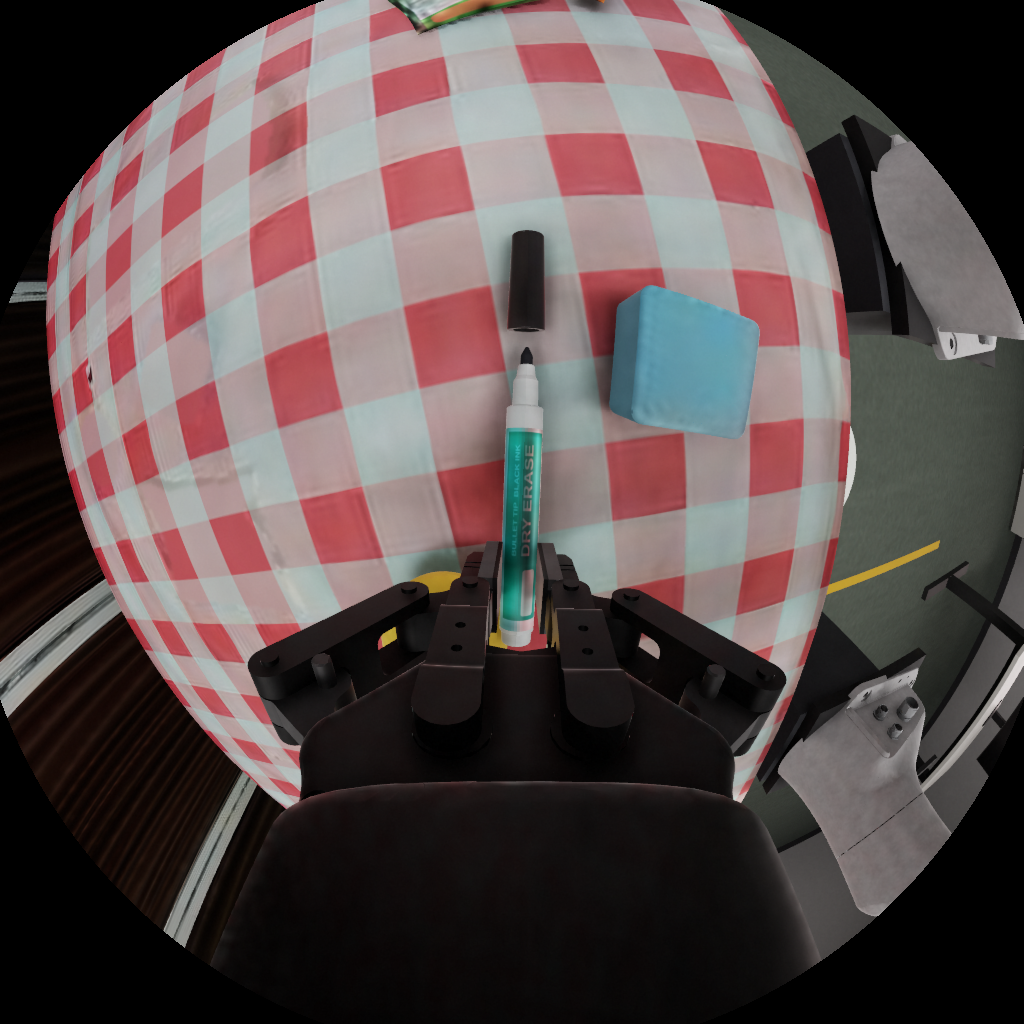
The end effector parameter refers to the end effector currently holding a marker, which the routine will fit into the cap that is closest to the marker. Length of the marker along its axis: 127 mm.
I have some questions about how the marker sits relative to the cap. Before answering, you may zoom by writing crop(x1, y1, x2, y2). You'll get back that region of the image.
crop(470, 310, 590, 430)
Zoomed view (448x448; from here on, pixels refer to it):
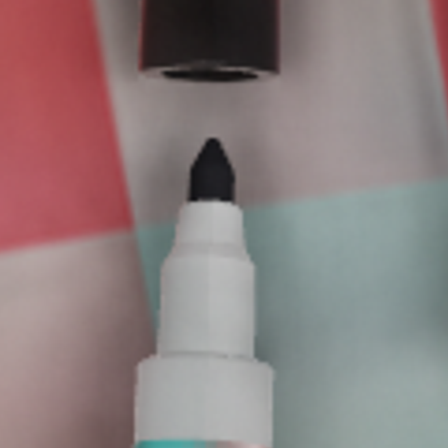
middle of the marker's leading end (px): (213, 139)
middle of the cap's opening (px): (209, 74)
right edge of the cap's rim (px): (258, 76)
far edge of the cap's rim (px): (209, 80)
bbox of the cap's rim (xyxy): [161, 68, 257, 80]
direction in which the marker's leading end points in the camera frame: [0.04, -0.99, -0.11]
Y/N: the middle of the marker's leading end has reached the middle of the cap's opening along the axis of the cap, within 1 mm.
no
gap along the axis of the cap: 7.8 mm
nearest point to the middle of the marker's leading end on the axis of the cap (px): (208, 140)
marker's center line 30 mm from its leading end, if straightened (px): (206, 398)
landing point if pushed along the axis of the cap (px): (214, 72)
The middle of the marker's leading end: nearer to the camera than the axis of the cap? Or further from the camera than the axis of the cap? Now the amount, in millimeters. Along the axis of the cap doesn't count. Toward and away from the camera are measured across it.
Can't tell exactly from this view: somewhere between 10.0 mm nearer and 5.0 mm further. A closer look or another angle would help.
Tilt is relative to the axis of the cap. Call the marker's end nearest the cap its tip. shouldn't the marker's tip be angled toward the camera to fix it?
yes
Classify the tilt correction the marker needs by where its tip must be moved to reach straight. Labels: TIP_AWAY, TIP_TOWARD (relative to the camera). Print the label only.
TIP_TOWARD
